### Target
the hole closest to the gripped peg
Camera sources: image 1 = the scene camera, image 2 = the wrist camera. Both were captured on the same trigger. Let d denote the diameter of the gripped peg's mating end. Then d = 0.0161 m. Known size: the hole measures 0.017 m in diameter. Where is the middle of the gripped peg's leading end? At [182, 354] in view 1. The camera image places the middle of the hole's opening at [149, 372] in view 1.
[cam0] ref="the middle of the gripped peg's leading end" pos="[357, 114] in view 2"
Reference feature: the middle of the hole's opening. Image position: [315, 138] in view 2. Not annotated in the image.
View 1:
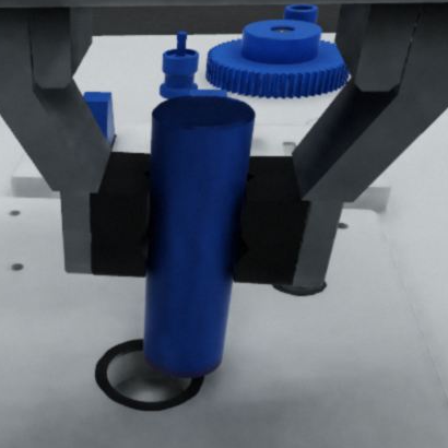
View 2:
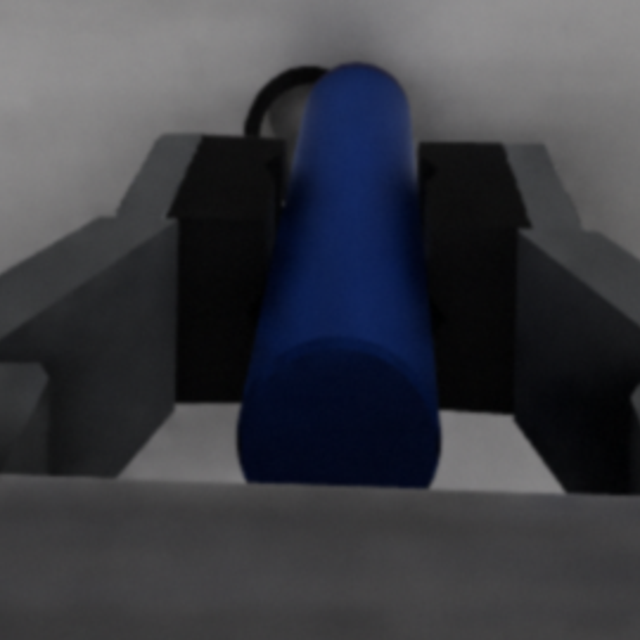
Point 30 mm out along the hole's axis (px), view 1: [154, 242]
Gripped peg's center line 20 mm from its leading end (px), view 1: [189, 271]
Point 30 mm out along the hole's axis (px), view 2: [290, 290]
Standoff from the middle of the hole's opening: 0.0015 m
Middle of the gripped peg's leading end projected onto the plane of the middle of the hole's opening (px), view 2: [357, 108]
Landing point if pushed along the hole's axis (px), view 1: [181, 360]

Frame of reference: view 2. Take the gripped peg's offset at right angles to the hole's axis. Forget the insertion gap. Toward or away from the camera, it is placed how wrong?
Too much toward the camera

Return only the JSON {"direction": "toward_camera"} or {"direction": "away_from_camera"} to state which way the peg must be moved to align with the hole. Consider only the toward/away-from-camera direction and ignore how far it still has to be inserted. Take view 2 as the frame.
{"direction": "away_from_camera"}

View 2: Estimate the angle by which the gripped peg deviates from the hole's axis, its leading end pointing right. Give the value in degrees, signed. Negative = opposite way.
-0.3

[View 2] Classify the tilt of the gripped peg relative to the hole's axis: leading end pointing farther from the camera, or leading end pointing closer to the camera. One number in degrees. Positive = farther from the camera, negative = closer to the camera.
0.7

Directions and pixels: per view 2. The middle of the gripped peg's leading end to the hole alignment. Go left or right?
Left

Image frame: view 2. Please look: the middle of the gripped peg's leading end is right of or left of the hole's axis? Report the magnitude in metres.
0.0059 m right
